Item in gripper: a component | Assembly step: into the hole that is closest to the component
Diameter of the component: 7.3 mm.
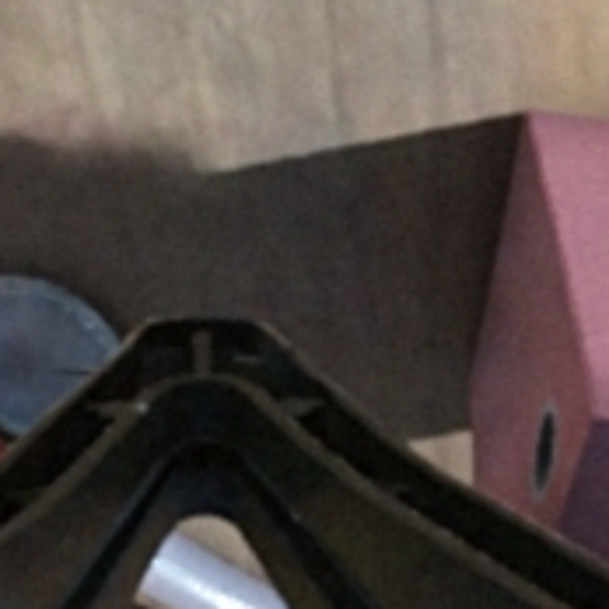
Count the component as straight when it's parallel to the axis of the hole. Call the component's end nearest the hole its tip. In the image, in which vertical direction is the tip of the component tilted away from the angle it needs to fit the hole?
Up

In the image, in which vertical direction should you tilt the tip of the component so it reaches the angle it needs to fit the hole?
Down

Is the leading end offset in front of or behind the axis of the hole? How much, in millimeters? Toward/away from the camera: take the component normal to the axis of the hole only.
behind, 1 mm

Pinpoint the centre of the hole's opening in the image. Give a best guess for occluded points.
[544, 451]

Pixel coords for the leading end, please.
[272, 389]

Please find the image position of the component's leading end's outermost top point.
[275, 353]

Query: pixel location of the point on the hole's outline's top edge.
[549, 409]

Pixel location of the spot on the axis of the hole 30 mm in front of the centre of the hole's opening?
[250, 413]

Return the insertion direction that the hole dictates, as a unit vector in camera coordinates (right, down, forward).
[0.98, 0.12, -0.13]

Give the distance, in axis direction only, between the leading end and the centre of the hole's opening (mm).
28 mm

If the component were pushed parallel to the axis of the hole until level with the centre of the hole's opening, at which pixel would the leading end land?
[547, 423]

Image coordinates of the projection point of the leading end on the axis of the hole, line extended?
[268, 416]

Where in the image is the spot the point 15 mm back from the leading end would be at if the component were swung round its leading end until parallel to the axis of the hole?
[129, 364]
